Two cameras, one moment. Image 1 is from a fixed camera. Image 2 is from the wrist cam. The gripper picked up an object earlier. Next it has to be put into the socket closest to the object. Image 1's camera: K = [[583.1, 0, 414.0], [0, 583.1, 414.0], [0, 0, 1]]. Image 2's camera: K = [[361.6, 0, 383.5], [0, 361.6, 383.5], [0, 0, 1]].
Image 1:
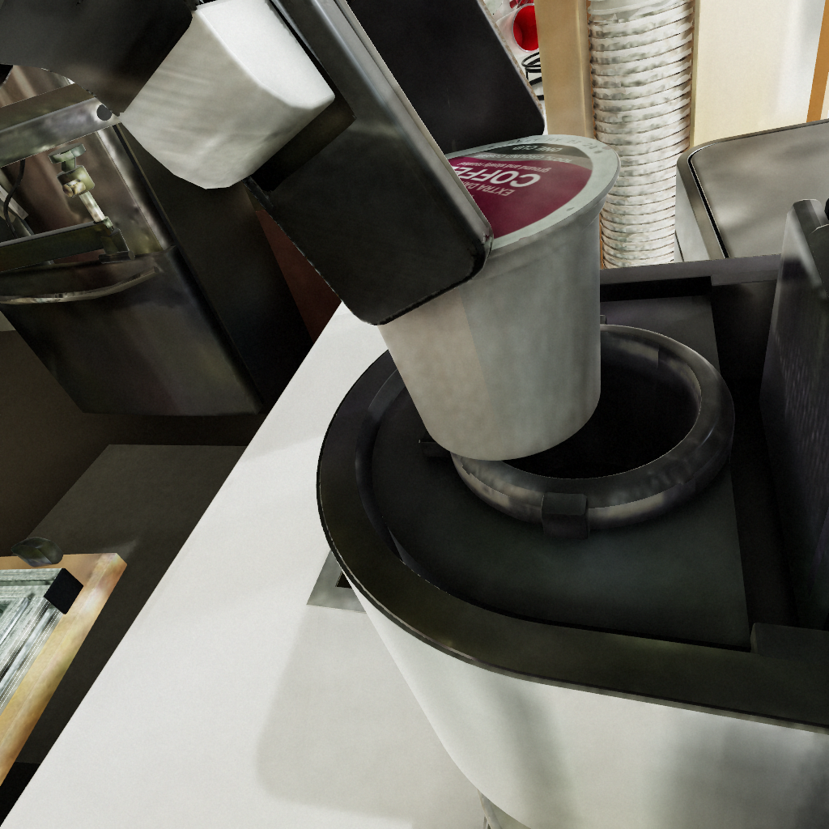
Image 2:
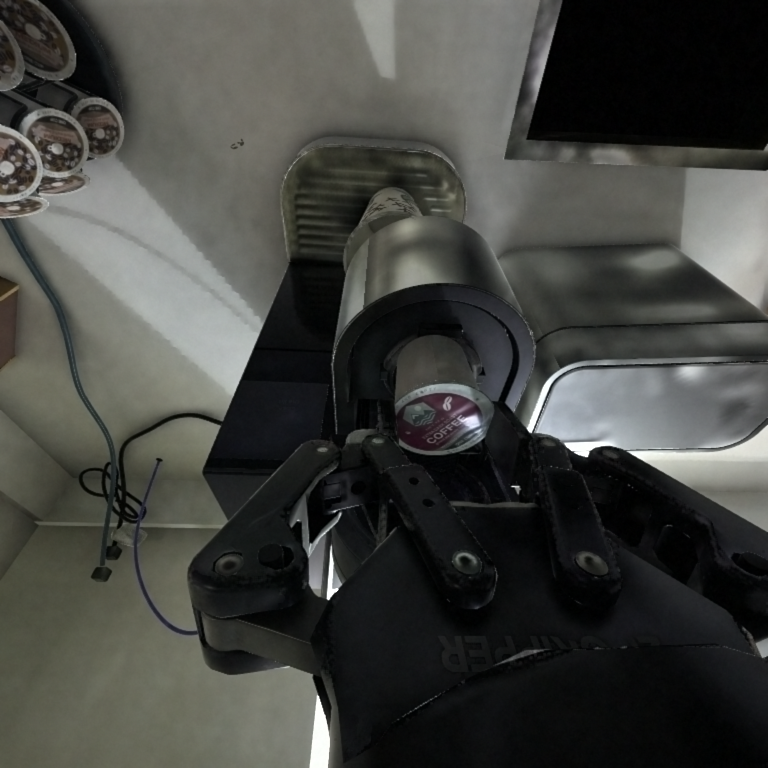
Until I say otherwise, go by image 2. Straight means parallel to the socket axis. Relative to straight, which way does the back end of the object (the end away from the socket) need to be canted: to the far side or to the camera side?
Far side
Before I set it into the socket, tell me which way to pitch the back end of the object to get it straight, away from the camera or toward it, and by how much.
Away from the camera by 2°
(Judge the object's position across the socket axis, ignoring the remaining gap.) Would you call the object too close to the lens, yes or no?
Yes
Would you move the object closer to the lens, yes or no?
No
